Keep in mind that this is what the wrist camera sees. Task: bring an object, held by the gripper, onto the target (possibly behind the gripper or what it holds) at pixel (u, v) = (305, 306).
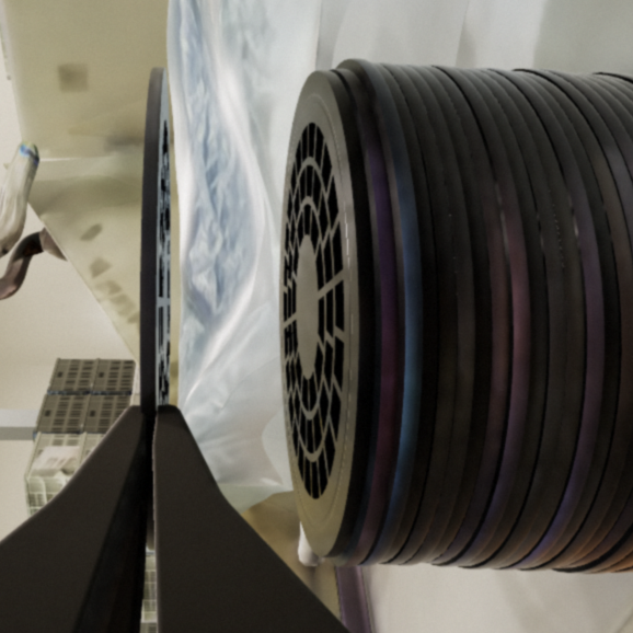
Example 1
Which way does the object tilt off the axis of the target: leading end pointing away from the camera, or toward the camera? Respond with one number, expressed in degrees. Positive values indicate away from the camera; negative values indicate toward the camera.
1
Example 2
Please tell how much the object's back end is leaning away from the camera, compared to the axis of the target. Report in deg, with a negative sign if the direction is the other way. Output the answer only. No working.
-1
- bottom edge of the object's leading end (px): (164, 536)
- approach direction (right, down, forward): [1.00, 0.01, -0.01]
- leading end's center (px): (165, 301)
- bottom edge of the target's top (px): (307, 544)
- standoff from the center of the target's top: 30.6 mm
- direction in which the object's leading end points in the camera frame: [1.00, 0.00, 0.01]
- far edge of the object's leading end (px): (170, 302)
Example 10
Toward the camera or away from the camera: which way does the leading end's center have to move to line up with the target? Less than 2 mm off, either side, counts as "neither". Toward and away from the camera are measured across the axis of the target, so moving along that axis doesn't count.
neither
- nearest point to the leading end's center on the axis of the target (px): (165, 305)
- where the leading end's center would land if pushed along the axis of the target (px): (305, 302)
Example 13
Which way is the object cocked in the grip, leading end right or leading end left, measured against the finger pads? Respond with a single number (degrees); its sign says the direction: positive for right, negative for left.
90
